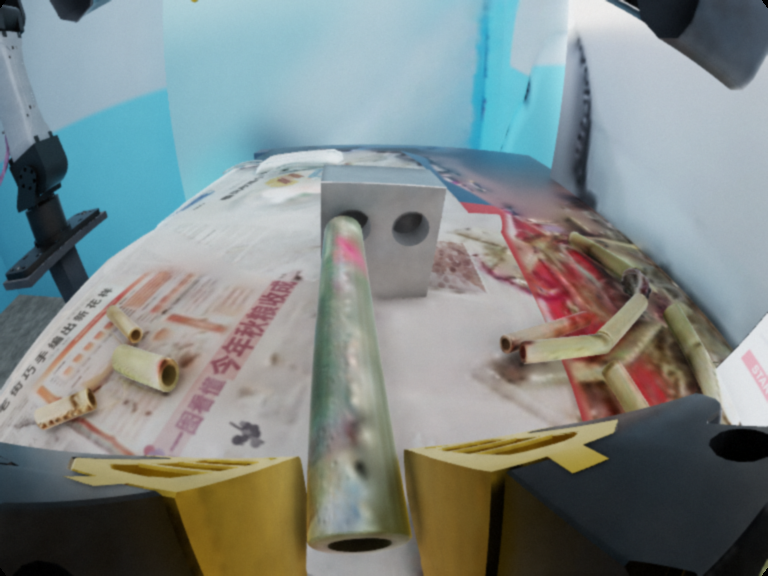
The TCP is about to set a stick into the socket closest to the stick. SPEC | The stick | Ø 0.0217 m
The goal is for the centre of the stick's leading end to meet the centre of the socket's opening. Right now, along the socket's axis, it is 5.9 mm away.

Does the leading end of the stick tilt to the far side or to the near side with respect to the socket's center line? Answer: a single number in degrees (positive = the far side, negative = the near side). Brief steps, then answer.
Leading end at (343,232)
50 mm back along its center line: (344,275)
If it were straight, that would be at (345,279)
The difference has a component of 4.7 px to the near side
At about 1.85 px/mm, that's 4.7 / 1.85 = 2.5 mm
Its back end leans asin(2.5 / 50) = 3° that way, so its leading end points to the far side
Answer: 3
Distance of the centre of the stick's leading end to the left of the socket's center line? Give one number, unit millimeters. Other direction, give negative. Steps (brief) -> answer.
Leading end at (343,232), socket at (351,227)
Gap along the axis ≈ 5.9 mm
Pushed straight in, it lands at (342,228)
Its miss has a component of 8.5 px left
Scale that way ≈ 1.66 px/mm
Offset = 8.5 / 1.66 = 5.1 mm
Answer: 5.1
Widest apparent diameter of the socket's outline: 39 px
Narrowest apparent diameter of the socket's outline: 35 px
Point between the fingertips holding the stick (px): (353,471)
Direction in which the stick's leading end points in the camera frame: [-0.12, -0.53, 0.84]
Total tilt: 3°
